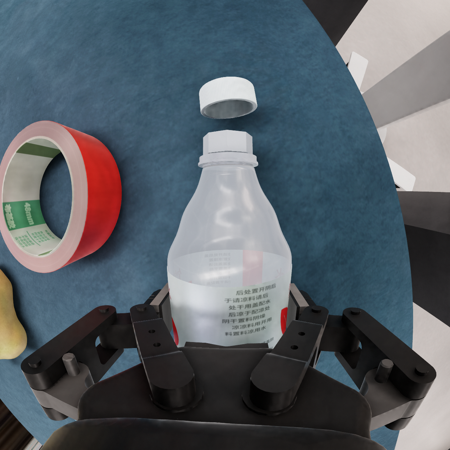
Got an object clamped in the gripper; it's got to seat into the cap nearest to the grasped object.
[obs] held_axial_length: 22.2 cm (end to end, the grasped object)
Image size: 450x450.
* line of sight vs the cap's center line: 69 degrees
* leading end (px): (227, 136)

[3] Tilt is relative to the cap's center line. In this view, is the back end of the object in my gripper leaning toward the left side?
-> Yes

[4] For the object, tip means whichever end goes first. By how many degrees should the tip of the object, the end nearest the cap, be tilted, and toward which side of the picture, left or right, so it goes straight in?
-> 6° to the left
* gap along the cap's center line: 16.3 mm
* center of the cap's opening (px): (229, 109)
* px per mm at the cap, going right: 1.8

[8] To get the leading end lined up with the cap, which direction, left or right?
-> right
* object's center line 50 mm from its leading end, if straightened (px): (238, 227)
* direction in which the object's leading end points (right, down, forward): [-0.01, -0.99, -0.12]

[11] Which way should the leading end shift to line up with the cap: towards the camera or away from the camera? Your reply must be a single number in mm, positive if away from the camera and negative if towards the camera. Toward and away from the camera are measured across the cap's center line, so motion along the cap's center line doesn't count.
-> 1.9
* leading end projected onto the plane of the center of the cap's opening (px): (224, 109)
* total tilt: 6 degrees
